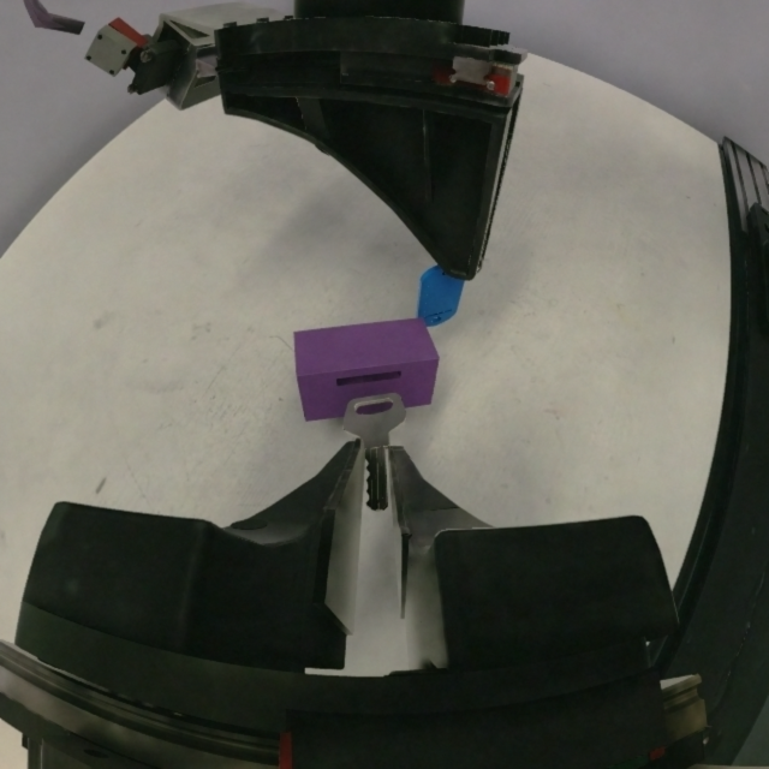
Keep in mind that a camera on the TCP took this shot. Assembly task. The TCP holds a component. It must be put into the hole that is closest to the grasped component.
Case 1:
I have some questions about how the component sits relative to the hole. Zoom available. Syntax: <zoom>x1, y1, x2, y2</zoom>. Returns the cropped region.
<zoom>250, 350, 500, 600</zoom>
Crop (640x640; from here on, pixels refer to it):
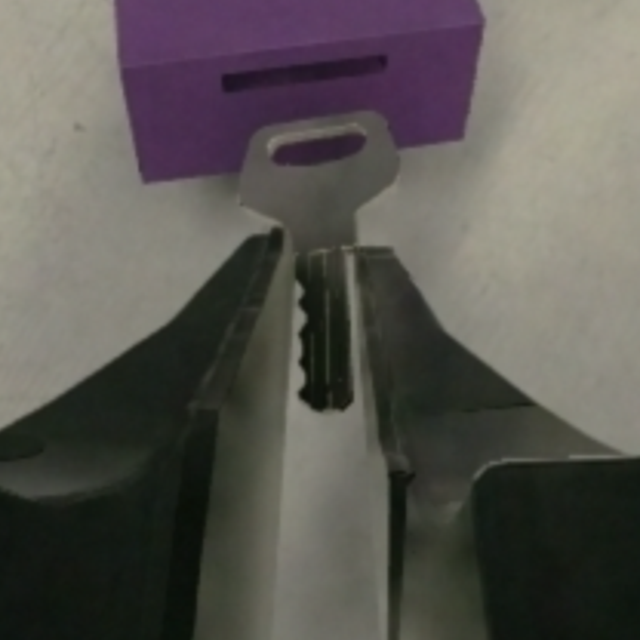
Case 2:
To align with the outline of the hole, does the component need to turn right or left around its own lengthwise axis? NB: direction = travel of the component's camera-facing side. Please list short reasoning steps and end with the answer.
Across its leading end, its midline runs from (255, 130) to (381, 111)
Matched to the hole, that would run from (253, 121) to (382, 120)
So it's rolled about 13° left
=> right
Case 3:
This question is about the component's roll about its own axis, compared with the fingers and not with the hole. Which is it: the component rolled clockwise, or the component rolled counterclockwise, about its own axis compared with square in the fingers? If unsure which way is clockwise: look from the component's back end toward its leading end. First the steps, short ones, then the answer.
Across its leading end, its midline runs from (255, 130) to (381, 111)
Square in the fingers, that would run from (253, 123) to (382, 118)
So it's rolled about 10° counterclockwise
=> counterclockwise
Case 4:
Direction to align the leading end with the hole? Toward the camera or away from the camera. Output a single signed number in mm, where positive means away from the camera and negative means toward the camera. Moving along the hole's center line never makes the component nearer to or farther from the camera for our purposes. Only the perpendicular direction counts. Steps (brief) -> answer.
Leading end at (317, 121), hole at (304, 73)
Gap along the axis ≈ 12.4 mm
Pushed straight in, it lands at (304, 65)
Its miss has a component of 8.1 px toward the camera
Scale that way ≈ 4.02 px/mm
Offset = 8.1 / 4.02 = 2.0 mm
=> 2.0
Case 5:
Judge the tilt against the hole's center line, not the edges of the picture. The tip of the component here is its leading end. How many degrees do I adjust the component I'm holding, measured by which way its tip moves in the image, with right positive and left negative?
-9°
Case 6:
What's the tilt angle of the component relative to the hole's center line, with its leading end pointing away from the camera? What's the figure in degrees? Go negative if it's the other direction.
2
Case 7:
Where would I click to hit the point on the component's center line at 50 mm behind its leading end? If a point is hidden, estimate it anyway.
(325, 411)
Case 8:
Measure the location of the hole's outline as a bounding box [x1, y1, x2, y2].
[220, 53, 387, 93]
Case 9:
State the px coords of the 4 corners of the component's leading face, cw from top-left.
(253, 127), (380, 107), (382, 115), (256, 134)
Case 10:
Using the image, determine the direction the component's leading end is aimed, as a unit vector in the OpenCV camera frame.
[-0.03, -0.74, 0.68]
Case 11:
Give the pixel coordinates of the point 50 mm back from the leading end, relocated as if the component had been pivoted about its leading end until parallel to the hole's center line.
(387, 407)
